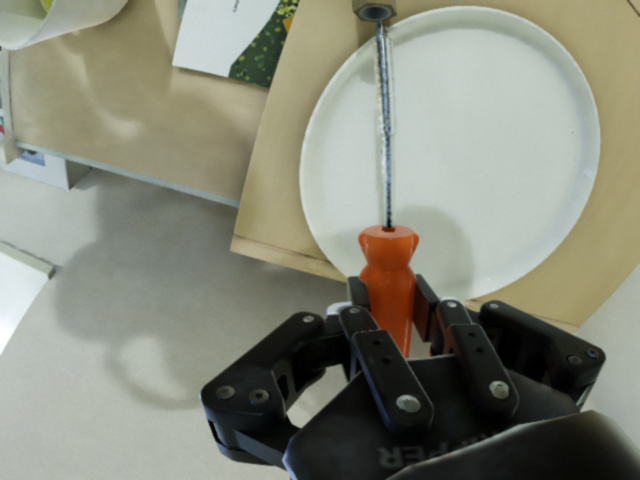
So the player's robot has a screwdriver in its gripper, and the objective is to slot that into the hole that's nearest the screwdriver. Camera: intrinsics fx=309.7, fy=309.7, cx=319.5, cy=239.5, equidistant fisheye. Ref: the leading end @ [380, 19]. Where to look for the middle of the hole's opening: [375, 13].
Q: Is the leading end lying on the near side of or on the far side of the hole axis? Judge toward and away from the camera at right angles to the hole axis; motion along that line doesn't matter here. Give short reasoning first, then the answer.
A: Leading end at [380, 19], hole at [375, 13]
Gap along the axis ≈ 5.6 mm
Pushed straight in, it lands at [379, 10]
Its miss has a component of 2.8 px to the near side
Scale that way ≈ 0.96 px/mm
Offset = 2.8 / 0.96 = 2.9 mm
So: near side
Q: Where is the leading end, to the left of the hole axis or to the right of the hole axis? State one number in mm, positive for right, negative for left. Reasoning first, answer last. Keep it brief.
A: Leading end at [380, 19], hole at [375, 13]
Gap along the axis ≈ 5.6 mm
Pushed straight in, it lands at [379, 10]
Its miss has a component of 4.6 px right
Scale that way ≈ 2.07 px/mm
Offset = 4.6 / 2.07 = 2.2 mm
So: 2.2
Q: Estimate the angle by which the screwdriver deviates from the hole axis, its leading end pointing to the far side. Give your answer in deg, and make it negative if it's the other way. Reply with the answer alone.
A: -6
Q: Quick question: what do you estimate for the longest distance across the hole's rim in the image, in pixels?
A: 27 px
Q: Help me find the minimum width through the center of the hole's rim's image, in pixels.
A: 12 px
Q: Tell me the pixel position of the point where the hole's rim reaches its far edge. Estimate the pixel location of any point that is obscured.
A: [375, 19]
